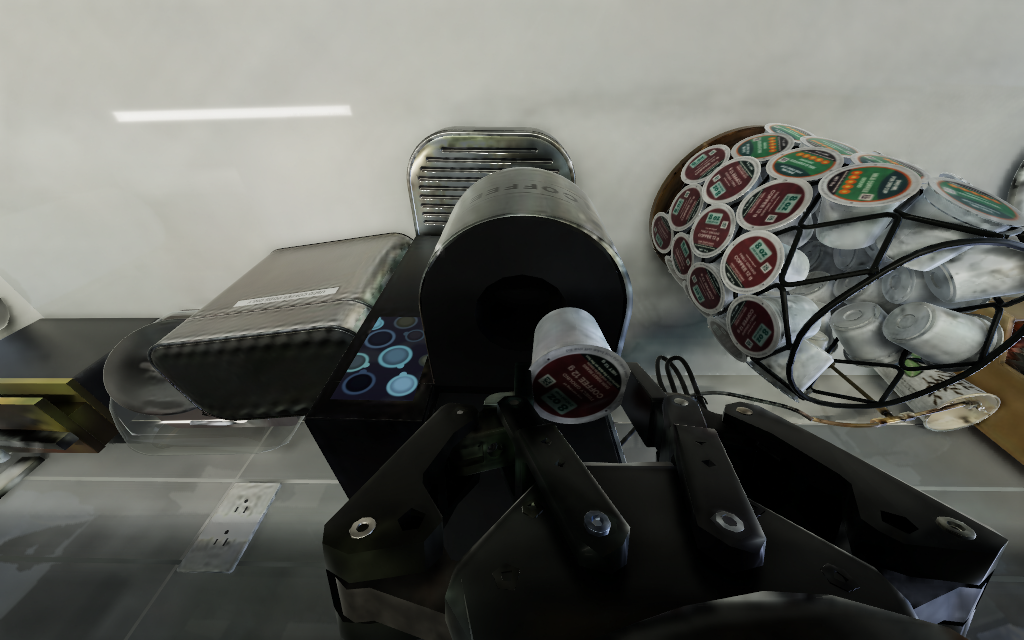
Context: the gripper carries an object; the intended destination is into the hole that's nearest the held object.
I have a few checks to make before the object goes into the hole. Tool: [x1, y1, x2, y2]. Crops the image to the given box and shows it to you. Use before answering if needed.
[380, 200, 670, 490]
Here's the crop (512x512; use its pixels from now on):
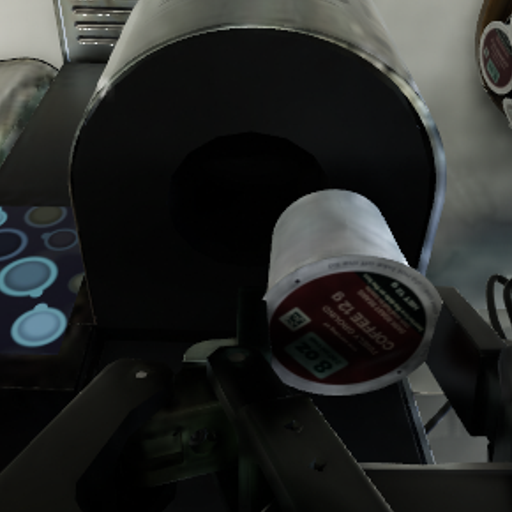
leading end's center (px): (327, 233)
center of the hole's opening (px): (249, 204)
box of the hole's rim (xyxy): [167, 132, 333, 266]
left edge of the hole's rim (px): (167, 210)
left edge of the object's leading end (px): (273, 238)
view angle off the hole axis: 36 degrees
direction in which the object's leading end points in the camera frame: [0.02, -0.55, 0.84]
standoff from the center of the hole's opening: 1.02 cm
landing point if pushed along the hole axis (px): (324, 214)
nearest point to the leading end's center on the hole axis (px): (249, 223)

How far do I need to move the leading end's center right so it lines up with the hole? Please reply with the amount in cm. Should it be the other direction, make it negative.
-2.49

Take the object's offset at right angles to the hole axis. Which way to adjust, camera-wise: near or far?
Near.

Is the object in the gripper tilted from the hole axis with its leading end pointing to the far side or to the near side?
far side

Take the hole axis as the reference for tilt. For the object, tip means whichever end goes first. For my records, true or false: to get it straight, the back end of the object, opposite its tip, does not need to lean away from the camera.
False
